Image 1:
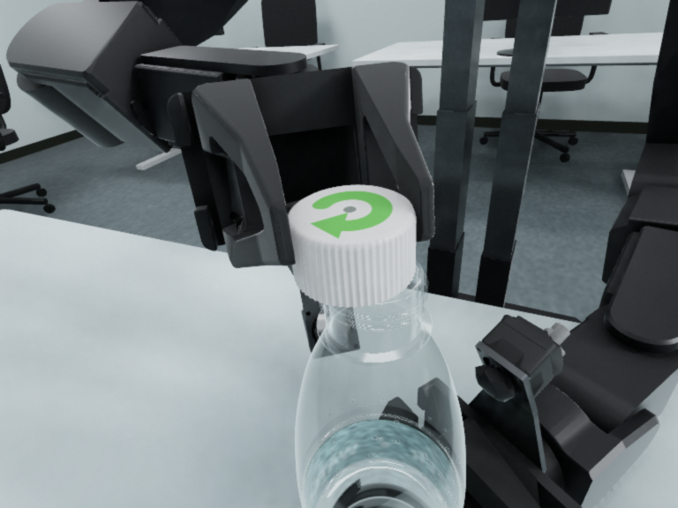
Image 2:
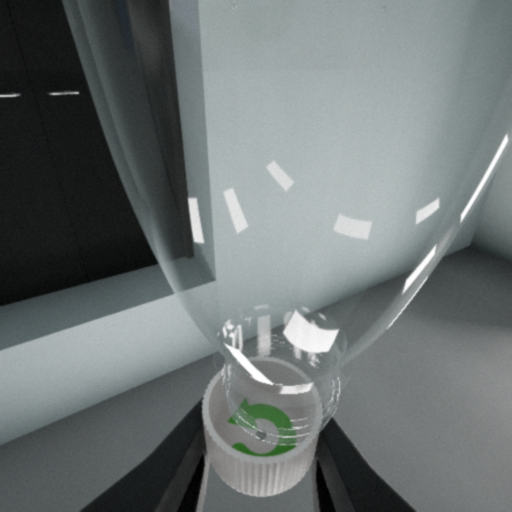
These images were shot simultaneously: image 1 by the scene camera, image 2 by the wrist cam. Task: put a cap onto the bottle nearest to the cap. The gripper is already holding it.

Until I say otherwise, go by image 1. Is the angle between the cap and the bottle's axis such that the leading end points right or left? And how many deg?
1 deg right

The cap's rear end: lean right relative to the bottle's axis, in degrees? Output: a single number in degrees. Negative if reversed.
-1

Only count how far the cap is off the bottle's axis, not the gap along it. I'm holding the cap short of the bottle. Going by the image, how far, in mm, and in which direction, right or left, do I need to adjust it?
4.6 mm, right

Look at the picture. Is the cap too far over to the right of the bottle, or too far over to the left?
left

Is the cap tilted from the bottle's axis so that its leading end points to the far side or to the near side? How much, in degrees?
1 deg to the far side
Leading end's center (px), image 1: x=354, y=267
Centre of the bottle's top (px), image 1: x=371, y=272
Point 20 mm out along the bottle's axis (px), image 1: x=369, y=203
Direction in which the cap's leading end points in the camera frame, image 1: [0.08, 0.83, 0.55]
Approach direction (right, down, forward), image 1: [0.07, 0.84, 0.53]
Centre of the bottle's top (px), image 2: x=279, y=395
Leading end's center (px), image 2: x=262, y=402
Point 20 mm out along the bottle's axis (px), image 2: x=277, y=440
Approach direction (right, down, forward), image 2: [0.00, -0.87, -0.50]
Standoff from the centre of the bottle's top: 2.0 mm
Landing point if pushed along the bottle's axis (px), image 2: x=262, y=397
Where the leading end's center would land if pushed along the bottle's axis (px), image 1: x=354, y=273
